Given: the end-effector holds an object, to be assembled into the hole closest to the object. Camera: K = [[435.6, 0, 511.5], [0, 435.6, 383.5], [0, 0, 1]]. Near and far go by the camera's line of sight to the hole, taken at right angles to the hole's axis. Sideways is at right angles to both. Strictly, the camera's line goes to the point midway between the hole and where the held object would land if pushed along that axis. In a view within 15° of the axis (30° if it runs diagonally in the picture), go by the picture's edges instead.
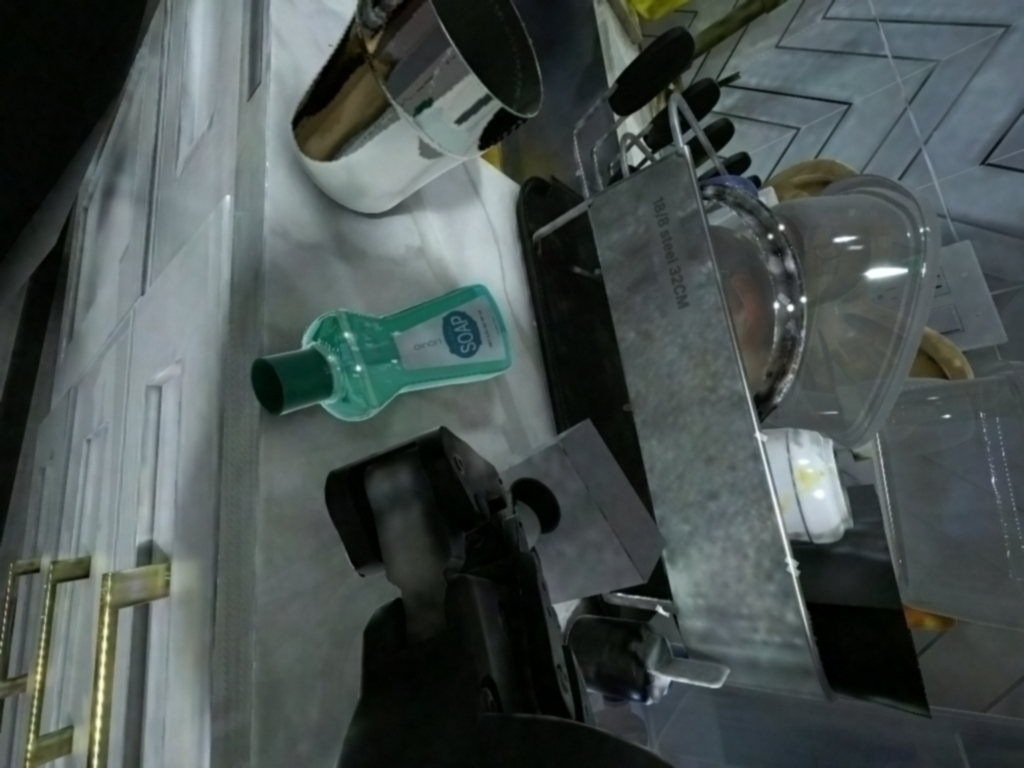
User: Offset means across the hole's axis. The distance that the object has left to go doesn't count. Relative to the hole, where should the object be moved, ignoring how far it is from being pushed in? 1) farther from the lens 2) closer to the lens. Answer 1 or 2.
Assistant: 2
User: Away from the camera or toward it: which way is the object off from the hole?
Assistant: away
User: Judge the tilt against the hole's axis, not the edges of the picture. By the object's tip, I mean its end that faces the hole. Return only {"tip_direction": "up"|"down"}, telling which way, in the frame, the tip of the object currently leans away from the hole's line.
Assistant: {"tip_direction": "up"}
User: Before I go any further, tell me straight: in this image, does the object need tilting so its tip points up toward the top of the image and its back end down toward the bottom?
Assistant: No
